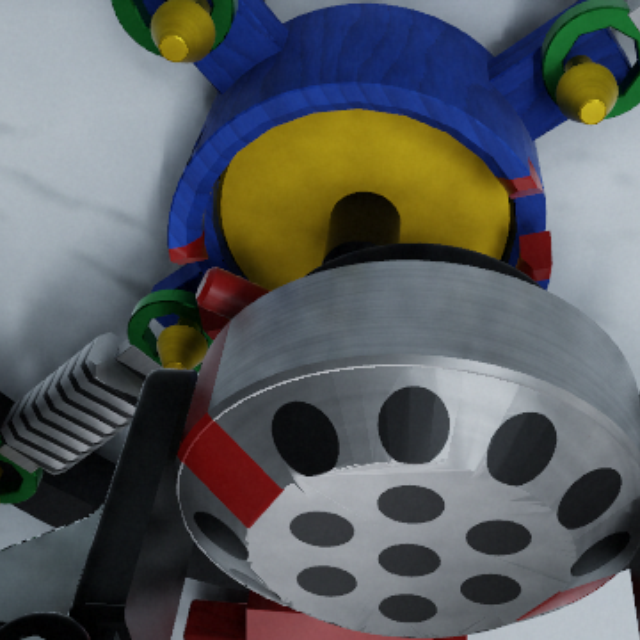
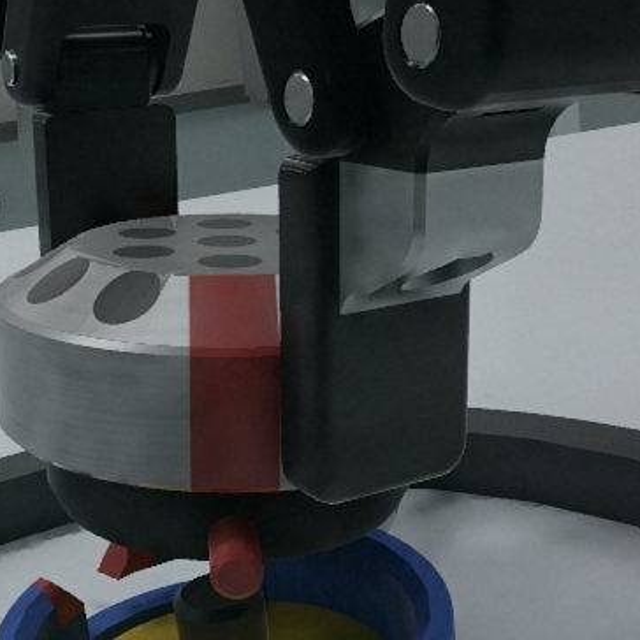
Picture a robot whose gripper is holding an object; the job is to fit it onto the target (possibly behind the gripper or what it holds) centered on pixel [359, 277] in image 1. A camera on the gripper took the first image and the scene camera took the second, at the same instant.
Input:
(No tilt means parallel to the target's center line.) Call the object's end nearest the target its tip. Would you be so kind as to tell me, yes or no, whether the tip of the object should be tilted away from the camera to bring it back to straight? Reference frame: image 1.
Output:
Yes
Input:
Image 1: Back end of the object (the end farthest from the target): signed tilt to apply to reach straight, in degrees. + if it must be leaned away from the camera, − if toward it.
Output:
-7°
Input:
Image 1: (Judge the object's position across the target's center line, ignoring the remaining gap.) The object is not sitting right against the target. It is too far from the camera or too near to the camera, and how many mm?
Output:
Too far from the camera, by 9 mm.
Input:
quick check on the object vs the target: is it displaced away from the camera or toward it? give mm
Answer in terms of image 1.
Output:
away from the camera, 9 mm
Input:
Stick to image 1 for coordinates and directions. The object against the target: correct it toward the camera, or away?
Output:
toward the camera
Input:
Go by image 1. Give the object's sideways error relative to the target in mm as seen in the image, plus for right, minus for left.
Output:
+10 mm
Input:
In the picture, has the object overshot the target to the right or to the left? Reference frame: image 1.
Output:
It has overshot to the right.
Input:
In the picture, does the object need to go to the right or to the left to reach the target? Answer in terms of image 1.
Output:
It needs to go to the left.
